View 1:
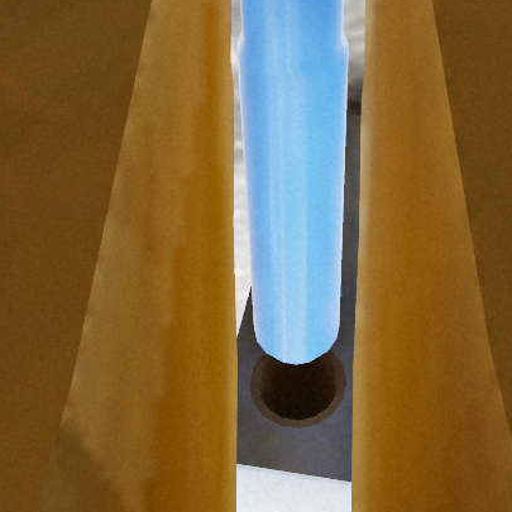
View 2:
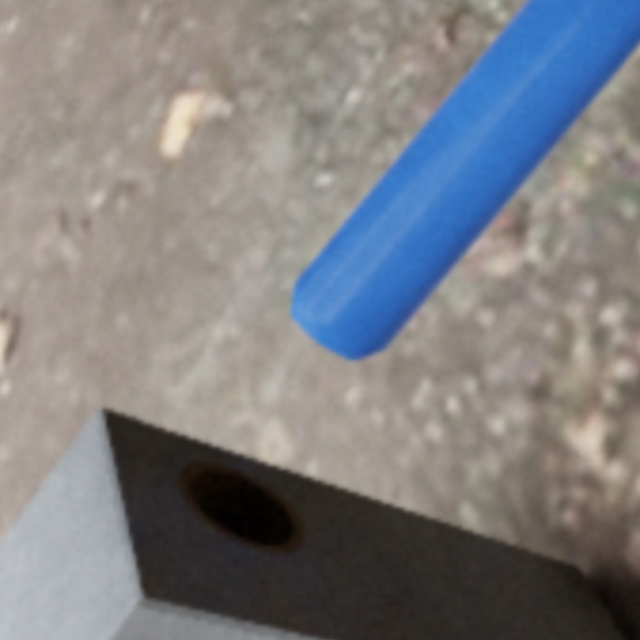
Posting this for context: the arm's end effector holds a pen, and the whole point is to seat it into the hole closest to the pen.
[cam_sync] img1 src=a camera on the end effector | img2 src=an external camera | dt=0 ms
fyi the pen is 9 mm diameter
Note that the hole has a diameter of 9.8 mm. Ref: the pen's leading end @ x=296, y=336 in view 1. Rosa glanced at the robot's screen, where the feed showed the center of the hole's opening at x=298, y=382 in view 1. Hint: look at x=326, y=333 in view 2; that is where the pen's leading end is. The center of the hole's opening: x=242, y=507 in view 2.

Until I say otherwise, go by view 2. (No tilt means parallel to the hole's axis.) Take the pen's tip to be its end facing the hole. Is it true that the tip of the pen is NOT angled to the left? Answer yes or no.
no

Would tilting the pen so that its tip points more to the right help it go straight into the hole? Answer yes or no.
yes

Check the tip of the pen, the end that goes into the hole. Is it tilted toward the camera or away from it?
Toward the camera

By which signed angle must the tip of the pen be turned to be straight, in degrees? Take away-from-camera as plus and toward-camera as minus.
+2°

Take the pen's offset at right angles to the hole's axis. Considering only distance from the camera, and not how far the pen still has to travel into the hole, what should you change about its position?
Move it farther from the camera
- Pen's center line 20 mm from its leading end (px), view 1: x=295, y=217
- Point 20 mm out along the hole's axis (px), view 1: x=295, y=295
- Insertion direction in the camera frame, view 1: [-0.04, 0.68, 0.73]
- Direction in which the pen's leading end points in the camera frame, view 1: [-0.05, 0.73, 0.68]
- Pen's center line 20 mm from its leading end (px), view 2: x=480, y=147
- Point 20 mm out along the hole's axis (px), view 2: x=377, y=325
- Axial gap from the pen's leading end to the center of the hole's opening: 18 mm
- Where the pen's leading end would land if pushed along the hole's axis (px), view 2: x=203, y=501
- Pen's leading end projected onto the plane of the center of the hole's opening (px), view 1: x=299, y=412

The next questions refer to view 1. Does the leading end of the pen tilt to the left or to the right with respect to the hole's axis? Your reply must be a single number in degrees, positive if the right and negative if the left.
-1

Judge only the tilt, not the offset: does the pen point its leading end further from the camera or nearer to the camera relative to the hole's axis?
Nearer

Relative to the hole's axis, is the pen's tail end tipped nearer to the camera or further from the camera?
Further
